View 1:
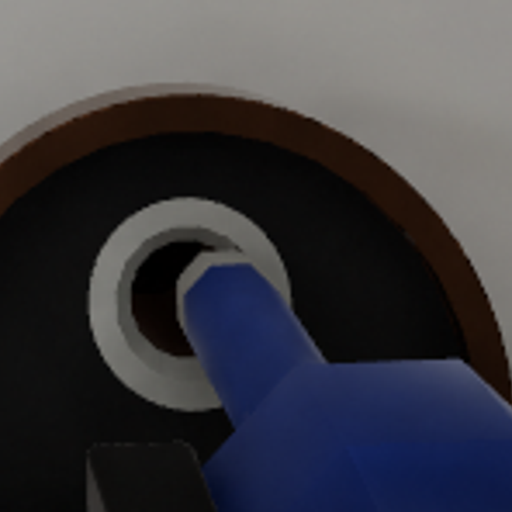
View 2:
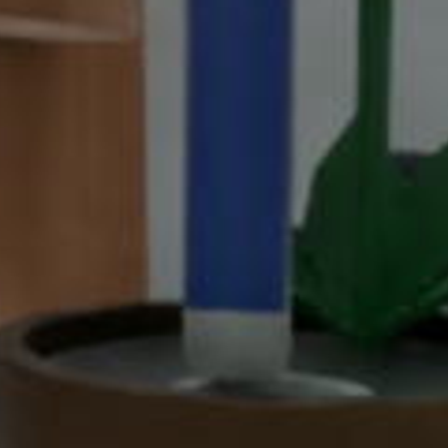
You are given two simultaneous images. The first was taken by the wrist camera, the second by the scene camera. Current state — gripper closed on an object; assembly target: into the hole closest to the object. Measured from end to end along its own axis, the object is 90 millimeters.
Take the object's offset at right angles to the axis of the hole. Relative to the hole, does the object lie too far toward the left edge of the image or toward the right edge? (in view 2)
It lies too far toward the left edge.
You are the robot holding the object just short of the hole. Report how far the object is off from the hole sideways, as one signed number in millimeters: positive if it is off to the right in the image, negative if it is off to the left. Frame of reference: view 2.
-3.3 mm
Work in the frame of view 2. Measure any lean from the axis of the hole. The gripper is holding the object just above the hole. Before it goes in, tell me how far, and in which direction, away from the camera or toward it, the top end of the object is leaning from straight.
7 degrees, away from the camera
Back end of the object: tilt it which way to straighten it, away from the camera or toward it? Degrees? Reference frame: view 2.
Toward the camera, 7°
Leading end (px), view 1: (218, 290)
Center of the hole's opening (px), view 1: (190, 303)
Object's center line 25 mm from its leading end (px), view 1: (269, 375)
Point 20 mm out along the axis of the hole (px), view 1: (218, 346)
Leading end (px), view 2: (236, 378)
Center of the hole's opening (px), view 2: (269, 393)
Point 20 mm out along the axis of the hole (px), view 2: (270, 199)
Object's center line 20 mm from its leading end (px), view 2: (238, 182)
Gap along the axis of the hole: 1.6 mm
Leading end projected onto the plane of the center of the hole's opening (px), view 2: (236, 393)
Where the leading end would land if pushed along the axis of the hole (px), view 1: (216, 287)
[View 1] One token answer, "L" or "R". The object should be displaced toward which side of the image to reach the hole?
L
